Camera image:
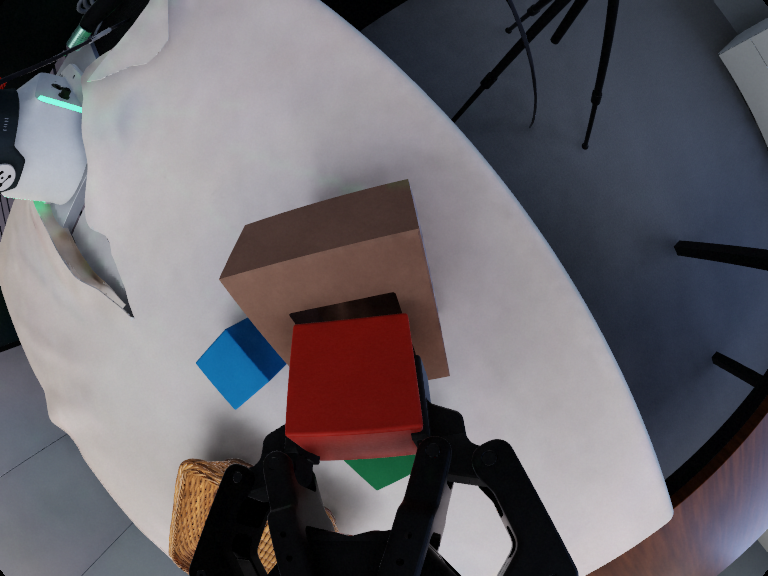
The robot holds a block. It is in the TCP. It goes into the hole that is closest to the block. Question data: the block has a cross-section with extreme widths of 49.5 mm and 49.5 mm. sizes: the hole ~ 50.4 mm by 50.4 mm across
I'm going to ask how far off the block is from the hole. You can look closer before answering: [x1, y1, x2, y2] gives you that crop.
[240, 250, 480, 490]
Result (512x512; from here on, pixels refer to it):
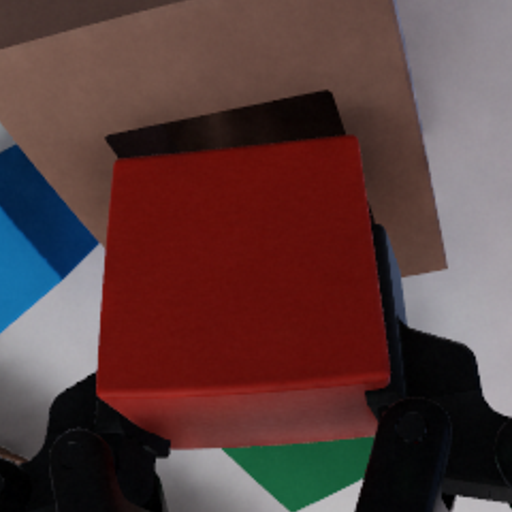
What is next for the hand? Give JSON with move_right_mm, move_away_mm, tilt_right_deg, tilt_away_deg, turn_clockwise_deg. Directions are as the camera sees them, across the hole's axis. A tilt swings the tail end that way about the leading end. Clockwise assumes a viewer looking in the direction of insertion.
{"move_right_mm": -0.5, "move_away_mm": 0.0, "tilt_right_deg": -3, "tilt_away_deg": -5, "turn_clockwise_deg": -9}
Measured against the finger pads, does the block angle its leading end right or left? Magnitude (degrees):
0°
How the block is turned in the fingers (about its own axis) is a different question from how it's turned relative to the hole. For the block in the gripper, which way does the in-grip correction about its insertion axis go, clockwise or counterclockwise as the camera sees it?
counterclockwise
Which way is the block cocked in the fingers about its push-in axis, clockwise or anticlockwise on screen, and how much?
clockwise, 11°
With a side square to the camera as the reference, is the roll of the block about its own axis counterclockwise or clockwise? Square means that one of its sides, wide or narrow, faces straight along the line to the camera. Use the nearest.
counterclockwise
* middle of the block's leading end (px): (251, 206)
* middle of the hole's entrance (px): (249, 185)
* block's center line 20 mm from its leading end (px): (254, 288)
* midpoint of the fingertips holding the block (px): (256, 258)
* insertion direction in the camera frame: [-0.04, -0.70, 0.72]
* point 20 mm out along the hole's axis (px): (247, 259)
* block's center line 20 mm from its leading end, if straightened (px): (249, 284)
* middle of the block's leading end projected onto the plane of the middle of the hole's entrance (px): (251, 185)
